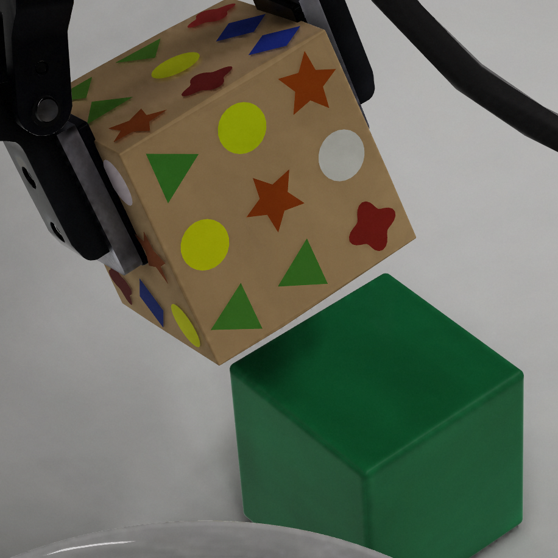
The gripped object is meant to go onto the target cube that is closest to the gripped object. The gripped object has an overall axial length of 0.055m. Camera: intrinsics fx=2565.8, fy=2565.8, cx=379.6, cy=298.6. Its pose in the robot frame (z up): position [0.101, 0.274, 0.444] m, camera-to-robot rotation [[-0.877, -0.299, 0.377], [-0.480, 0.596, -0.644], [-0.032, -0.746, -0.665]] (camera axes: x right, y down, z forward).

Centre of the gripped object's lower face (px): (269, 278)
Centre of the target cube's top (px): (375, 367)
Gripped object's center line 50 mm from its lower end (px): (183, 87)
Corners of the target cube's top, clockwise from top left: (225, 364), (385, 268), (527, 370), (364, 476)
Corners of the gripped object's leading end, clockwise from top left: (126, 310), (314, 196), (420, 246), (219, 370)
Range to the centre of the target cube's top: 58.7 cm
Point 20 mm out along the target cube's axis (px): (372, 302)
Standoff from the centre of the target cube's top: 19.7 mm
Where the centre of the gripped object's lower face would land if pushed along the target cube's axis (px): (274, 342)
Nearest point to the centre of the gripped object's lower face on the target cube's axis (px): (372, 303)
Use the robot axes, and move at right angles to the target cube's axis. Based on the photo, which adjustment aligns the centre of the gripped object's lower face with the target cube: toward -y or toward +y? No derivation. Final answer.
-y
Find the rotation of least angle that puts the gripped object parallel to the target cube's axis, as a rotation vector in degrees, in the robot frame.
[-3, -24, 0]
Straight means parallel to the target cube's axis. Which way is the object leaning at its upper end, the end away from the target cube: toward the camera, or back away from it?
Back away from it
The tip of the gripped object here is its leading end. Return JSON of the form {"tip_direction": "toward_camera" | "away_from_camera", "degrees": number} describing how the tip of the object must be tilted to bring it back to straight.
{"tip_direction": "away_from_camera", "degrees": 16}
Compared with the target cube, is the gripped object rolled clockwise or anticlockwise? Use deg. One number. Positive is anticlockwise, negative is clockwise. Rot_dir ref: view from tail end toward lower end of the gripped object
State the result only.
-9
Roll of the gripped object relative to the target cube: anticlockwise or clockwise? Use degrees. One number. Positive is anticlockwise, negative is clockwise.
-9
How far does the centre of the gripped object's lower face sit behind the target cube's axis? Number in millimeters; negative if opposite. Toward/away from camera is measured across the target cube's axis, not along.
10.5
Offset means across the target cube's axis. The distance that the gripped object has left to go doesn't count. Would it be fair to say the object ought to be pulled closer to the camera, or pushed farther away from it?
pulled
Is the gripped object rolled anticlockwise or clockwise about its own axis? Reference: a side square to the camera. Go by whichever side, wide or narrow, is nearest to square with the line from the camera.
Anticlockwise
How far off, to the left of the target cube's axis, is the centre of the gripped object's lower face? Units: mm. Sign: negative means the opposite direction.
22.8
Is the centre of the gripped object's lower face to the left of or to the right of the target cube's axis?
Left
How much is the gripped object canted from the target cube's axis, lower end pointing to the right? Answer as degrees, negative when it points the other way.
18
